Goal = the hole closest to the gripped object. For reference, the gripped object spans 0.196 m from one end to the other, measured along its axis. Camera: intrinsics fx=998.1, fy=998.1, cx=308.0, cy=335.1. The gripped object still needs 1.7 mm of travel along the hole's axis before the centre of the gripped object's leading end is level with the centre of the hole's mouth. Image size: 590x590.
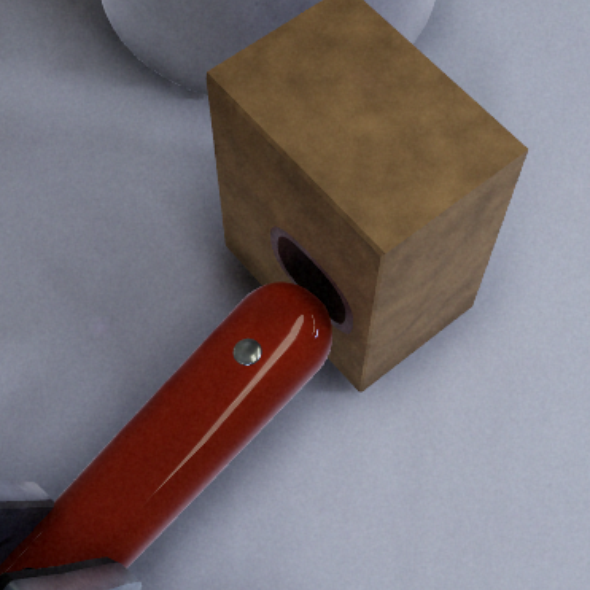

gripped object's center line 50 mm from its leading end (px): x=114, y=511
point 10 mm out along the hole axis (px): x=266, y=312
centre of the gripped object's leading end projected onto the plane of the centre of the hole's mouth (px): x=322, y=293
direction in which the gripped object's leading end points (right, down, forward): [0.66, -0.71, 0.26]
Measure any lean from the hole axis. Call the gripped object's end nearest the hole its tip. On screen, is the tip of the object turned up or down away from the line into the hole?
up
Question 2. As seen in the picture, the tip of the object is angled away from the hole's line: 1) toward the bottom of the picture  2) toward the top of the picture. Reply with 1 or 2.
2
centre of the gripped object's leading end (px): x=315, y=298
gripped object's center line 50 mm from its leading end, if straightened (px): x=78, y=470
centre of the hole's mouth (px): x=310, y=280
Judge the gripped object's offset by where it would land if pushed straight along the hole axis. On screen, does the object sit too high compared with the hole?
No
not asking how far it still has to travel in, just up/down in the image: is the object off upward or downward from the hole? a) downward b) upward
a
